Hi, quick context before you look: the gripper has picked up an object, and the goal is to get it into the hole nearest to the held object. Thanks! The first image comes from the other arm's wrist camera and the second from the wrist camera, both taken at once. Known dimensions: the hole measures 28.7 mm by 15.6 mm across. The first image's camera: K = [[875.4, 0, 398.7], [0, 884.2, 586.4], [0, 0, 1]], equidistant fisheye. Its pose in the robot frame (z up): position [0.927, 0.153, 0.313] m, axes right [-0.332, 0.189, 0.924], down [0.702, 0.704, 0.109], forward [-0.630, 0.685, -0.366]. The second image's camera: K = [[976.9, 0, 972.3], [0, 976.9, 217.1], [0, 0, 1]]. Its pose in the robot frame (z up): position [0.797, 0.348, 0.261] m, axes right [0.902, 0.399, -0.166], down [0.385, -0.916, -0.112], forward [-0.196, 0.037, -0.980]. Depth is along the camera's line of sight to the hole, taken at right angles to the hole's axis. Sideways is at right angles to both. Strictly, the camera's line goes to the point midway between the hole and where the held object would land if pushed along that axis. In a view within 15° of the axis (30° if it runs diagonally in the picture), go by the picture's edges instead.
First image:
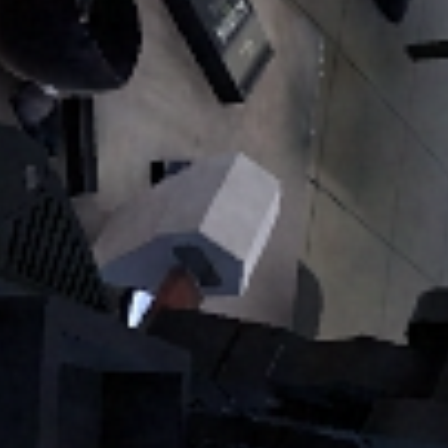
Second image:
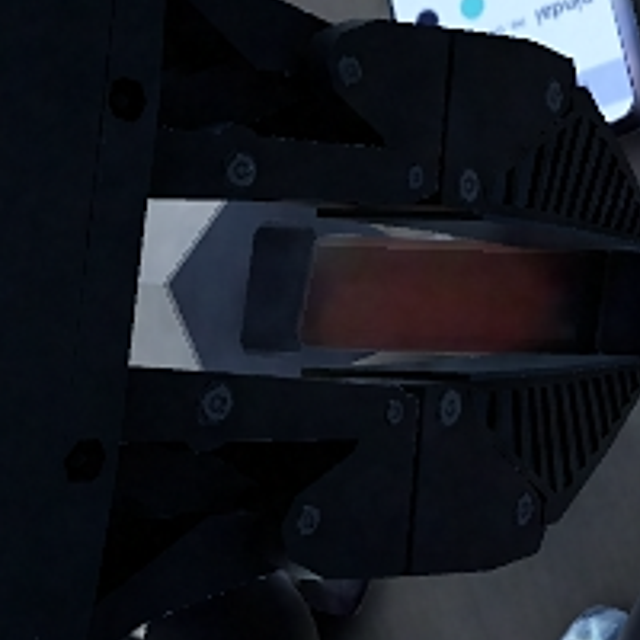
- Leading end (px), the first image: x=190, y=279
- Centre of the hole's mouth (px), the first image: x=197, y=266
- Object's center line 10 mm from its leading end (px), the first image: x=180, y=297
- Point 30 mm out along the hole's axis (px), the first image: x=172, y=319
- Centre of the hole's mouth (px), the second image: x=280, y=289
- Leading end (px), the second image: x=313, y=291
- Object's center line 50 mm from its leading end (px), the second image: x=550, y=299
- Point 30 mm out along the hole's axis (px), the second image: x=408, y=295
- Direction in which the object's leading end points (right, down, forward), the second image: [-1.00, -0.03, 0.05]
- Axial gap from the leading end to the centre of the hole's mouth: 7.7 mm
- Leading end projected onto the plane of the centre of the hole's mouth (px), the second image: x=281, y=289
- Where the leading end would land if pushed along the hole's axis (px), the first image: x=197, y=266

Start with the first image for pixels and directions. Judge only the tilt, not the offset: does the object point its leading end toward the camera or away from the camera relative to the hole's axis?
Toward

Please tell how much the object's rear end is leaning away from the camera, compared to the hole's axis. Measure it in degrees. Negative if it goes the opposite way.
+5.5

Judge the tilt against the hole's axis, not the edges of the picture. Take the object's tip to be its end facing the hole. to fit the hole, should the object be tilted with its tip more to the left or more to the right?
left

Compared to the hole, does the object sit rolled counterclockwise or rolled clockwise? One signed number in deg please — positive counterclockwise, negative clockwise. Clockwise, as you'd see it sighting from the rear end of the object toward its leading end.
-7.2

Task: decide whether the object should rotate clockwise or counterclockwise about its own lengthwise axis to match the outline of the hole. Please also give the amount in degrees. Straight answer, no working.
Counterclockwise, 7.2°

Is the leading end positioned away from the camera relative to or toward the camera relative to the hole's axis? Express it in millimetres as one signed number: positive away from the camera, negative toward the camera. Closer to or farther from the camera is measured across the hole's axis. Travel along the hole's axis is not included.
+0.1
